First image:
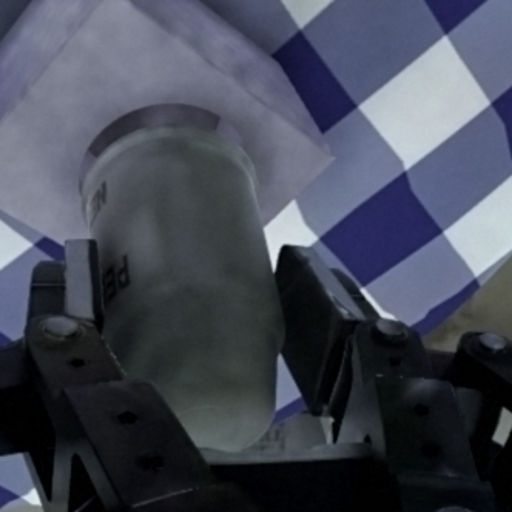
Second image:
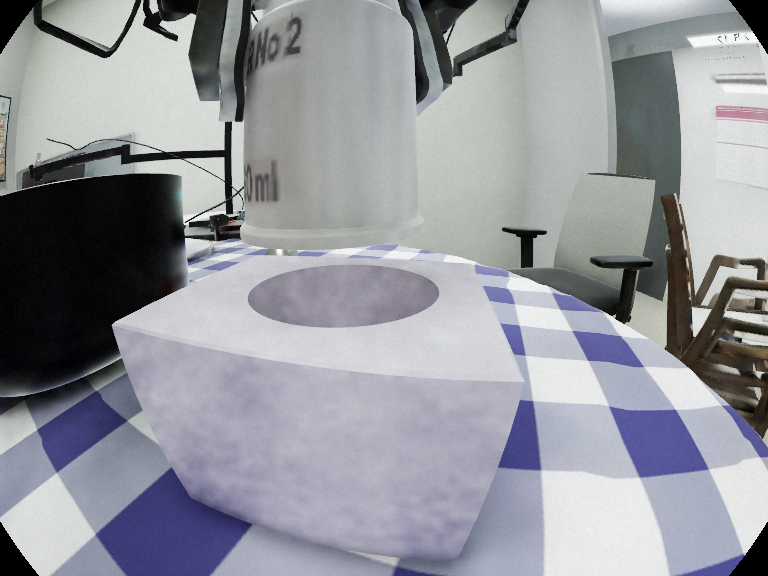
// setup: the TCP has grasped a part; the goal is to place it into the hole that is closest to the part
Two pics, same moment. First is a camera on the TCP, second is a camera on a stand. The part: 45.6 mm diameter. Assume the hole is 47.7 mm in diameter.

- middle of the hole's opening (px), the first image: (165, 179)
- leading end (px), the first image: (170, 197)
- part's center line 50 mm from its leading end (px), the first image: (191, 347)
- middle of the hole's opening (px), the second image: (343, 287)
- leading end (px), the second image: (332, 227)
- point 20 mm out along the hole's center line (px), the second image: (341, 206)
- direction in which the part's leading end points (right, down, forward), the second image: [0.00, 0.93, 0.37]
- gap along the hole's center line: 14.5 mm
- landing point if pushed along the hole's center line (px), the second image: (334, 283)
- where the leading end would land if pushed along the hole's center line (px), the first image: (162, 166)

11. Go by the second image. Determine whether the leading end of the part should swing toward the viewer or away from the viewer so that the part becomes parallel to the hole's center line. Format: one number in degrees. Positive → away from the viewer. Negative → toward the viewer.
-3

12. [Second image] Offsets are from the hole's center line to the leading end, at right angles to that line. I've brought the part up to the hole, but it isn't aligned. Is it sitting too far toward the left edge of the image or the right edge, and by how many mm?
The left edge, 2.3 mm

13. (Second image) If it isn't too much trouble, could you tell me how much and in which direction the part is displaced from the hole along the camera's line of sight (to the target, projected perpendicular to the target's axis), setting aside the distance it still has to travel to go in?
3.7 mm away from the camera

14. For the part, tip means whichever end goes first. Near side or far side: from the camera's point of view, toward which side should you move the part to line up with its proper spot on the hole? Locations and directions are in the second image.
Near side

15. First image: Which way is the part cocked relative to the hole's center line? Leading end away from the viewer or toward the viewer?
toward

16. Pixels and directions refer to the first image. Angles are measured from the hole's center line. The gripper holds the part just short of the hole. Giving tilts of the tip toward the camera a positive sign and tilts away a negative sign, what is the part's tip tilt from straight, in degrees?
+2°

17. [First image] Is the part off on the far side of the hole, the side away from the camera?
No
